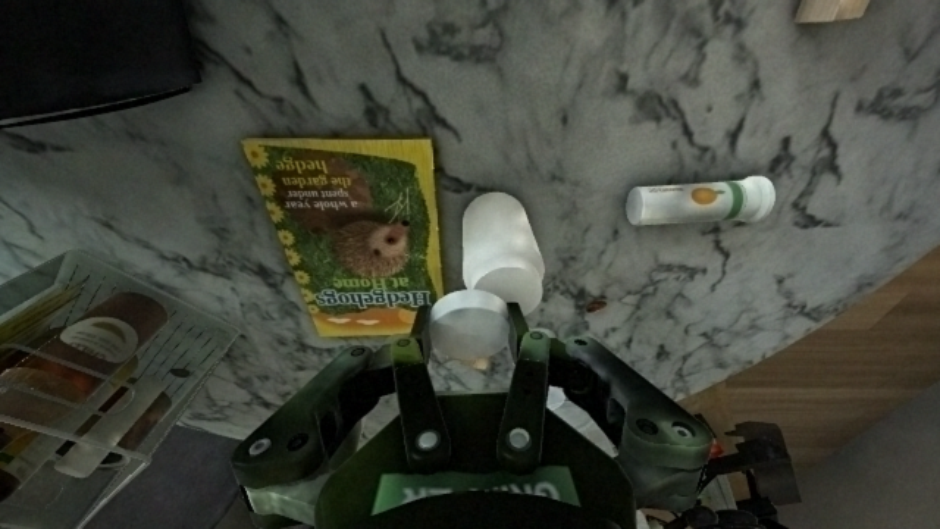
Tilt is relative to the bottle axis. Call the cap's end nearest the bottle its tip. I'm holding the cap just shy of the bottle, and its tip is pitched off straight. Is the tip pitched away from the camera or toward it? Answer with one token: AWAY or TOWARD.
TOWARD
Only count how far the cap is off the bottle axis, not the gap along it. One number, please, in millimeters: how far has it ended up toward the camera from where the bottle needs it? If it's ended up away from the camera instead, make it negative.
-10.6 mm
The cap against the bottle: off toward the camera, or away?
away
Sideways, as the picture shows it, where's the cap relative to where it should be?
Too far left
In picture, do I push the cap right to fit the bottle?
Yes
